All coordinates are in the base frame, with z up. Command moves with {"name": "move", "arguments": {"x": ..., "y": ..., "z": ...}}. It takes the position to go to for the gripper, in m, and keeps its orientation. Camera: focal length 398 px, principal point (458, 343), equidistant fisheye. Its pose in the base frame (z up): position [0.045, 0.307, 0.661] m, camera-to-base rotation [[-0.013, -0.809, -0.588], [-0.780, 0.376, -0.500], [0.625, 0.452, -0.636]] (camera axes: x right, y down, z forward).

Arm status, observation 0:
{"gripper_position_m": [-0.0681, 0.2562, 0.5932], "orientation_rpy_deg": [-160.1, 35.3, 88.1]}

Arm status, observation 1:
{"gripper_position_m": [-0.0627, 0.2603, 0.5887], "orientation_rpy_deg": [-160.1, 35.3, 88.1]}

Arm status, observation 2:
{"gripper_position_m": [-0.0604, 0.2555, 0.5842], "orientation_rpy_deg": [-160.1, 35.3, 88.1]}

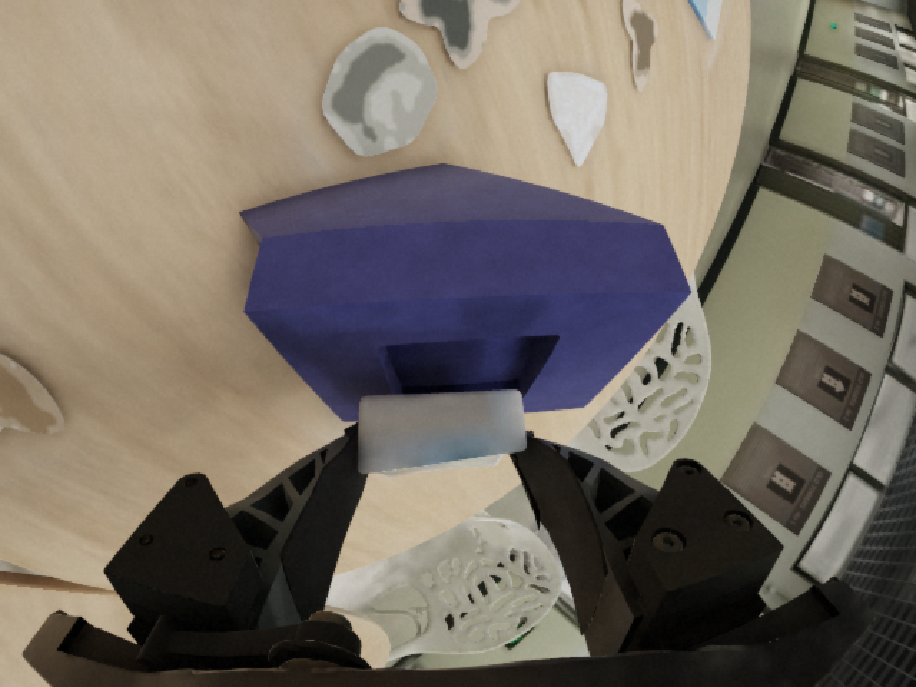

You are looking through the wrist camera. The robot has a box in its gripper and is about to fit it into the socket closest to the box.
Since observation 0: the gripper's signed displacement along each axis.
[0.0077, -0.0007, -0.0090]
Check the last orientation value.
[-160.1, 35.3, 88.1]
